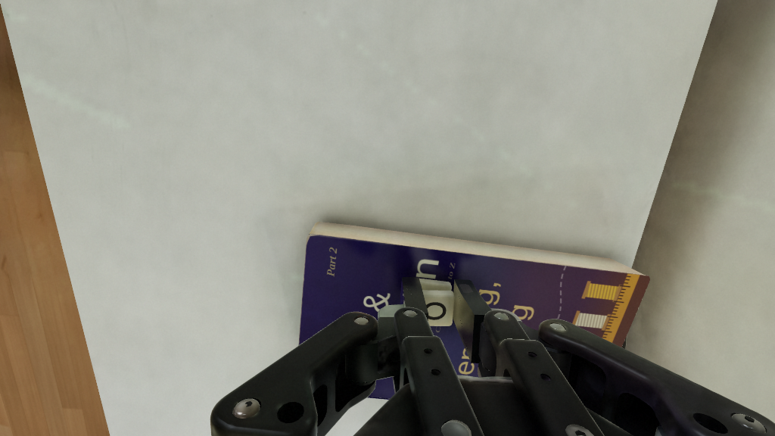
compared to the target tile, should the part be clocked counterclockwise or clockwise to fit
clockwise
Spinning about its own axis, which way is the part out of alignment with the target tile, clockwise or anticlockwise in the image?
It's out anticlockwise.
